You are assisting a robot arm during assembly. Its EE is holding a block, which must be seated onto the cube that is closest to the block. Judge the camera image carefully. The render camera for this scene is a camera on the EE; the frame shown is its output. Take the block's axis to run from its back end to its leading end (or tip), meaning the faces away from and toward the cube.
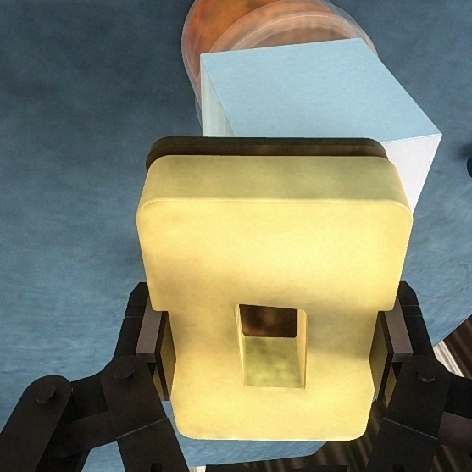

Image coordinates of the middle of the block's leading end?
[266, 276]

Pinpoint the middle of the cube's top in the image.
[332, 222]

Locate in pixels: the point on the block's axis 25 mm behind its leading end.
[267, 332]

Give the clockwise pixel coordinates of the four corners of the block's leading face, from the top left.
[145, 134], [390, 133], [349, 373], [183, 372]

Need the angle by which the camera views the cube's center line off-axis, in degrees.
52°

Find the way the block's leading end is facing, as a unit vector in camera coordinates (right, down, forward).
[0.01, -0.64, 0.76]

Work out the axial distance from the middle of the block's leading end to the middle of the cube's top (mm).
17.6 mm

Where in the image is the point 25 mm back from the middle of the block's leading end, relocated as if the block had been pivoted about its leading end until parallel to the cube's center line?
[289, 337]

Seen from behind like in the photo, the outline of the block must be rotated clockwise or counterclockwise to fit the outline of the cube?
clockwise

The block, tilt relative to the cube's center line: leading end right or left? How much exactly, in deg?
right, 13°

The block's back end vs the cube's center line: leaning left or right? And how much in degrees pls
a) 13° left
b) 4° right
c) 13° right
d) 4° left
a

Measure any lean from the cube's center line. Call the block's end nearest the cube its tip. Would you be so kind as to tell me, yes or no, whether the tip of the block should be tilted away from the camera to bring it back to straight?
No

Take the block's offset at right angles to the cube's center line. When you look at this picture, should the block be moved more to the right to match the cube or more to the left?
right

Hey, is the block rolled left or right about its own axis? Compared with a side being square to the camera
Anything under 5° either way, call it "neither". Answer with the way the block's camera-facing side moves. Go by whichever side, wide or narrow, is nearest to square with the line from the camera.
neither

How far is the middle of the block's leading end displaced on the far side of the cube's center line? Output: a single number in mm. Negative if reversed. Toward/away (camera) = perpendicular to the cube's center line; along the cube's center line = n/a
-10.4

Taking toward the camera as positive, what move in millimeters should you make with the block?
-10.4 mm

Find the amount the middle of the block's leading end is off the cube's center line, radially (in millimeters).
31.0 mm
